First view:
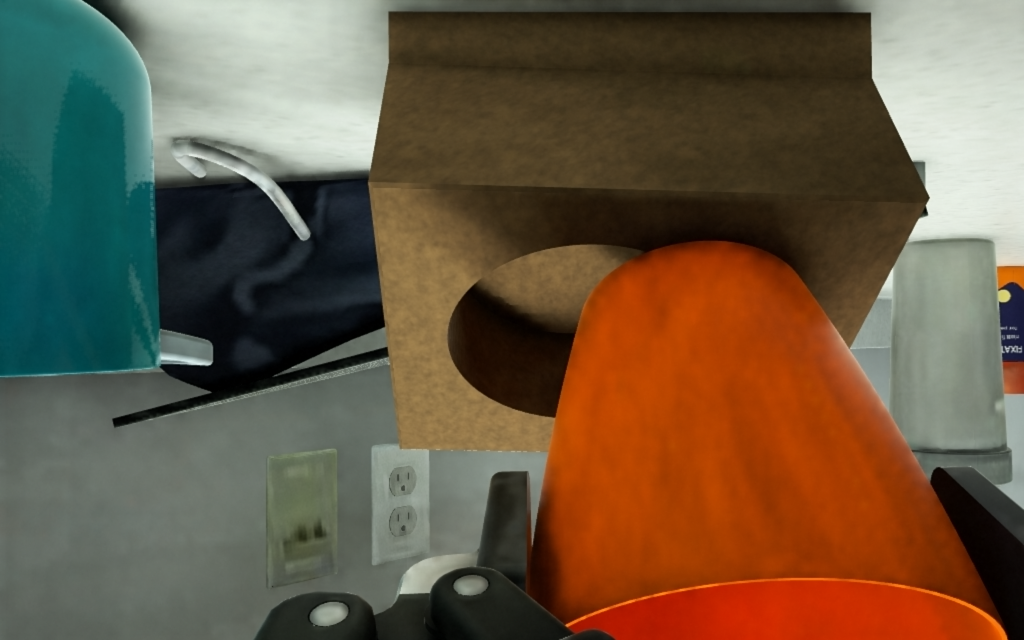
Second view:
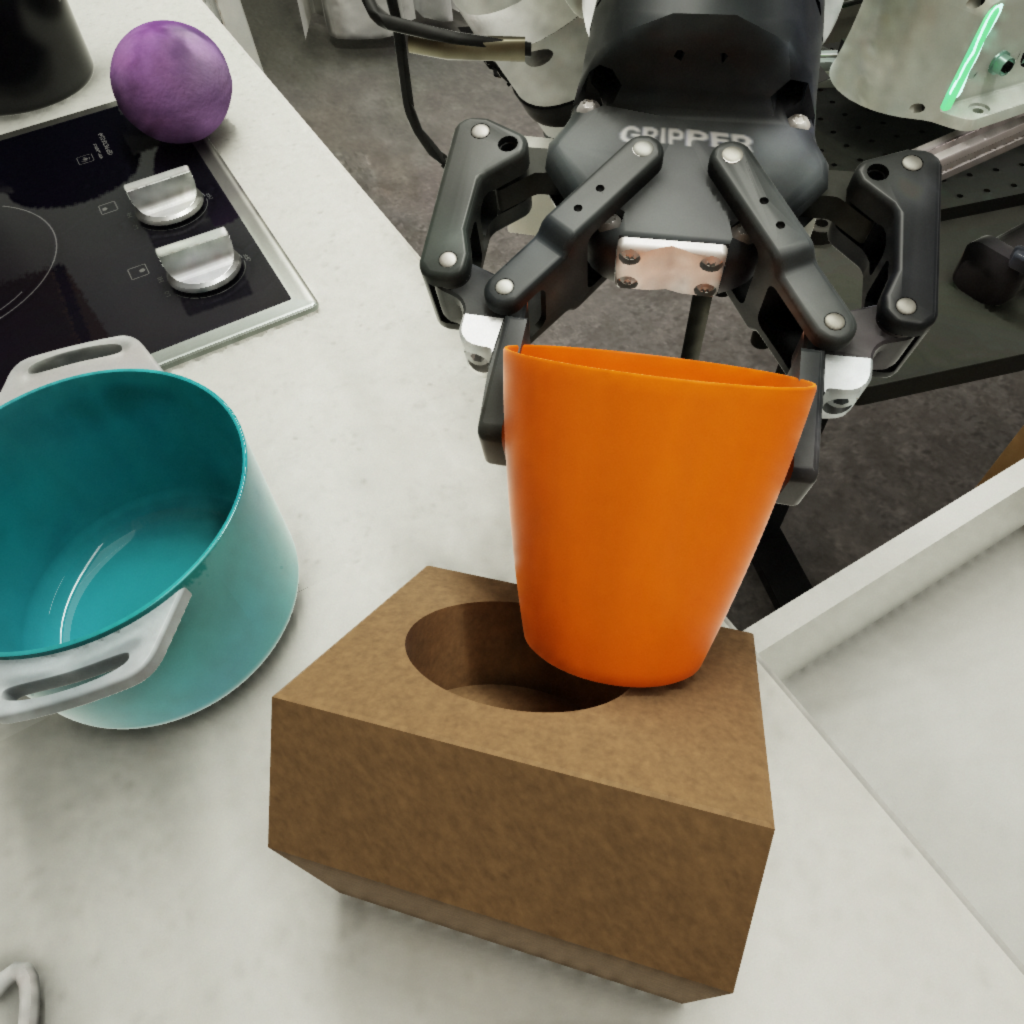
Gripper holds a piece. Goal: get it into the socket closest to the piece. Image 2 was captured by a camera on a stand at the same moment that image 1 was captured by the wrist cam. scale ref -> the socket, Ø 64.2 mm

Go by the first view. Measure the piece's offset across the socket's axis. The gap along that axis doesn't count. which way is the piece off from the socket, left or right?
right
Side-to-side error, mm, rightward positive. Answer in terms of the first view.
25.5 mm
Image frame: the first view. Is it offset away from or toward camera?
Toward
